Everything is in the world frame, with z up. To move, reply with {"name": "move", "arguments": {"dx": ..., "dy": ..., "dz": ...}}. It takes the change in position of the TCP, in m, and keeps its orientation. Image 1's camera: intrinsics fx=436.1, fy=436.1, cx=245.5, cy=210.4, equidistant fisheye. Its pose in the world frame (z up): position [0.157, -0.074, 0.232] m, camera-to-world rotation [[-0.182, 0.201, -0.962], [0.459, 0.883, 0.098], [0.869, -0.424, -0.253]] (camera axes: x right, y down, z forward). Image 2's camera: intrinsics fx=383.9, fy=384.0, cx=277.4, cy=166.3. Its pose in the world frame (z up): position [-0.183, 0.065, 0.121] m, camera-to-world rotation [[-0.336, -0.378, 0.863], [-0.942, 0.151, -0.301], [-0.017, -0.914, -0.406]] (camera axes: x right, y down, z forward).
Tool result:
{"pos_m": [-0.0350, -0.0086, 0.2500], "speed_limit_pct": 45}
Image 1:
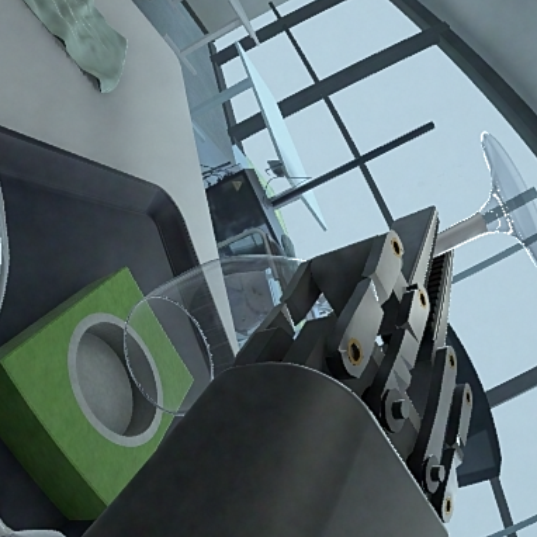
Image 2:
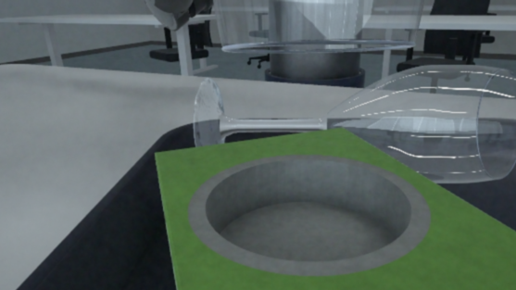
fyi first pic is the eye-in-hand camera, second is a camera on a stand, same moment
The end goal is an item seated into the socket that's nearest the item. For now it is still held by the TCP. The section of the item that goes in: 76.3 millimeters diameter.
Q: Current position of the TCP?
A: [-0.0350, -0.0086, 0.2500]

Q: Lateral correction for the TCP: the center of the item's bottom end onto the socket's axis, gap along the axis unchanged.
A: {"name": "move", "arguments": {"dx": -0.0149, "dy": 0.0097, "dz": 0.0000}}

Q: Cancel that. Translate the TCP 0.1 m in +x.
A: {"name": "move", "arguments": {"dx": 0.1000, "dy": 0.0000, "dz": 0.0000}}
